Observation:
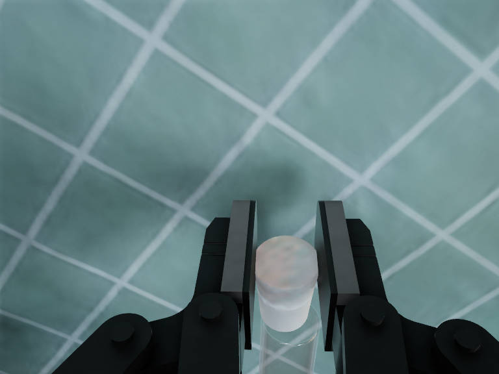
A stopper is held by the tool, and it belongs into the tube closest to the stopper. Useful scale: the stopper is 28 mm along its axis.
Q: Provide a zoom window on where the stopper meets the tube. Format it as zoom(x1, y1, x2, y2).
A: zoom(160, 204, 330, 374)
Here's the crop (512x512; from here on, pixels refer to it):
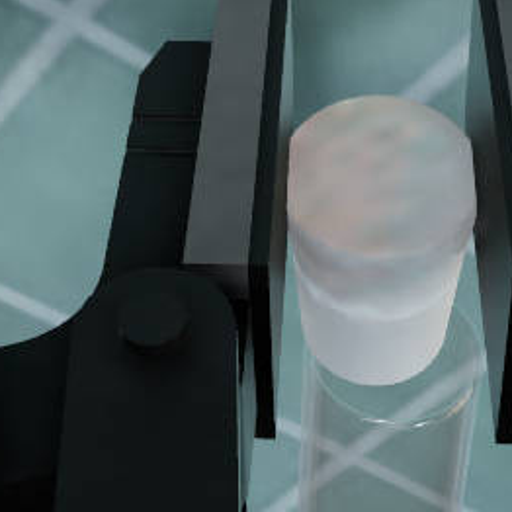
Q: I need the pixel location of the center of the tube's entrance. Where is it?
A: (393, 349)
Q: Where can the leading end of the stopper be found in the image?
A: (373, 322)
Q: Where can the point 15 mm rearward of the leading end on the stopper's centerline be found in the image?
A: (377, 246)
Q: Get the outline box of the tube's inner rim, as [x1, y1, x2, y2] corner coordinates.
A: [311, 284, 475, 419]
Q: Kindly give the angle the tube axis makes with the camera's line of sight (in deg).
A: 38
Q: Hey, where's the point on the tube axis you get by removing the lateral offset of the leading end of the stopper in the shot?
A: (394, 336)
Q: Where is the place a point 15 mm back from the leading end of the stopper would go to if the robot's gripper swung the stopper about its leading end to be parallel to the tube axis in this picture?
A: (381, 230)
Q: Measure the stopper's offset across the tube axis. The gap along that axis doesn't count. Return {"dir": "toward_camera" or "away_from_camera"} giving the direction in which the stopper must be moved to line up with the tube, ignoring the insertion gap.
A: {"dir": "toward_camera"}
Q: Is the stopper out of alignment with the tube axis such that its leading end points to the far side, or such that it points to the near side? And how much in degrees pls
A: 8 degrees to the far side
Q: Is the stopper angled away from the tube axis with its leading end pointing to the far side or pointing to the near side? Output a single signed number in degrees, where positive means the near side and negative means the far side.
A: -8
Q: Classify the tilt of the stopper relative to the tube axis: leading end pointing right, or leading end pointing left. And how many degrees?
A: 1 degree right
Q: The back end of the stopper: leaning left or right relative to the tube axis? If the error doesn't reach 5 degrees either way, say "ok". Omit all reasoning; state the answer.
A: ok
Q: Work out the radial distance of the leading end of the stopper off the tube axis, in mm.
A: 2.9
